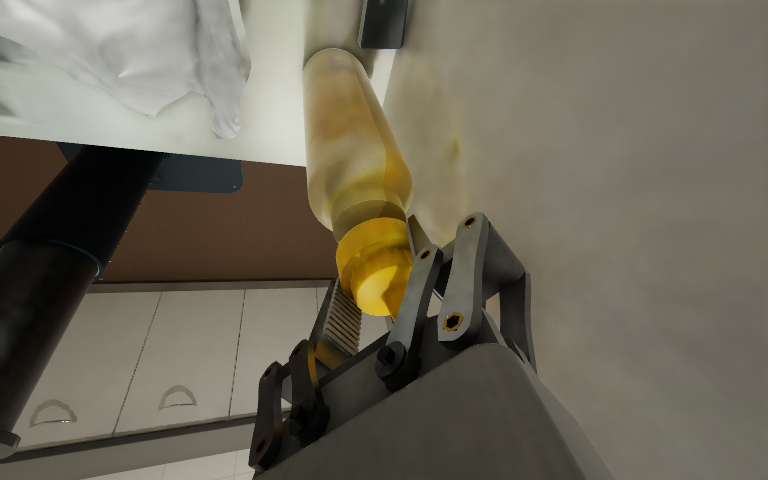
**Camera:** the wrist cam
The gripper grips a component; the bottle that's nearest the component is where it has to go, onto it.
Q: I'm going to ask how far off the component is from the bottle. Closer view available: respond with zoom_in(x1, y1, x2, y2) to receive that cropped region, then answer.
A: zoom_in(270, 150, 470, 350)
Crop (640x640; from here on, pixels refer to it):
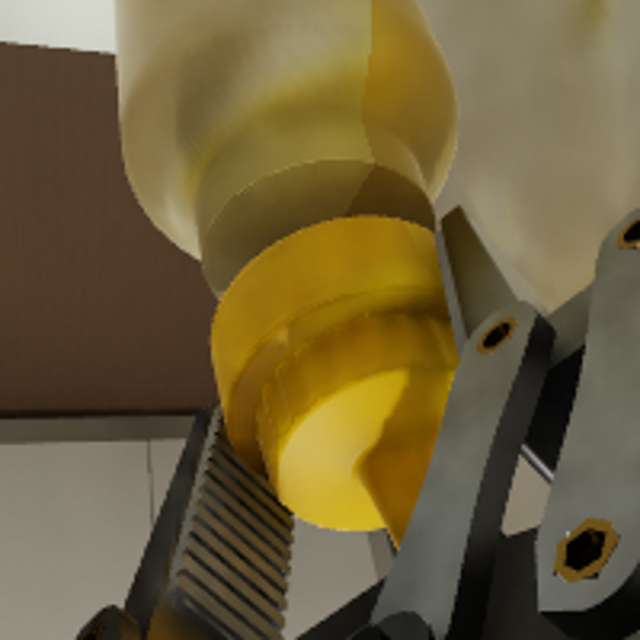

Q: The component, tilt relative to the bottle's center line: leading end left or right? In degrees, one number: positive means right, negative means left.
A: -4

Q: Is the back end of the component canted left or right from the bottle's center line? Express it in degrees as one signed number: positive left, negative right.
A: -4

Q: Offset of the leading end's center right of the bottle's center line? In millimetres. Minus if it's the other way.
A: 1.2

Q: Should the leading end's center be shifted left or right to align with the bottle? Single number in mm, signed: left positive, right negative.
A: 1.2

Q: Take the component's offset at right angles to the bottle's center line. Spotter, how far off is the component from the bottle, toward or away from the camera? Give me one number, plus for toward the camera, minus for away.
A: -3.8 mm

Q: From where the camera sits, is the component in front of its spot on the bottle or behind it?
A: behind

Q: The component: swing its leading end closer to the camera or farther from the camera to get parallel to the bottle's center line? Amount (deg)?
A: closer, 8°

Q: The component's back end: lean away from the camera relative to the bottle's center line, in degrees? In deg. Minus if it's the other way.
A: -8

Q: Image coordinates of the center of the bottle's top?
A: (321, 252)

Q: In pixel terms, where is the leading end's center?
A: (345, 326)

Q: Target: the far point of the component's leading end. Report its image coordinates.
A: (367, 413)

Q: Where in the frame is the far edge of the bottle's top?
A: (339, 325)

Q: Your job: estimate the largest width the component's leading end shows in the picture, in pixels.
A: 270 px

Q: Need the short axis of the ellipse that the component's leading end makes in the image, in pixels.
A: 197 px

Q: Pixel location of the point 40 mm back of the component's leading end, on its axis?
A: (402, 482)

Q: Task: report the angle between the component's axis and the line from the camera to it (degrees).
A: 44°

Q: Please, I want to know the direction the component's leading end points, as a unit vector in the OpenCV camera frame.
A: [-0.25, -0.62, 0.74]

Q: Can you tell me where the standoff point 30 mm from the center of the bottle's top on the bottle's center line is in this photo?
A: (348, 366)

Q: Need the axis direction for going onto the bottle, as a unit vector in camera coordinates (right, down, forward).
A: [-0.20, -0.73, 0.65]

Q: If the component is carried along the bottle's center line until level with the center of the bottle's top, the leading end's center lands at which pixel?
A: (330, 263)

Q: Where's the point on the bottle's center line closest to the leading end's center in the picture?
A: (336, 316)
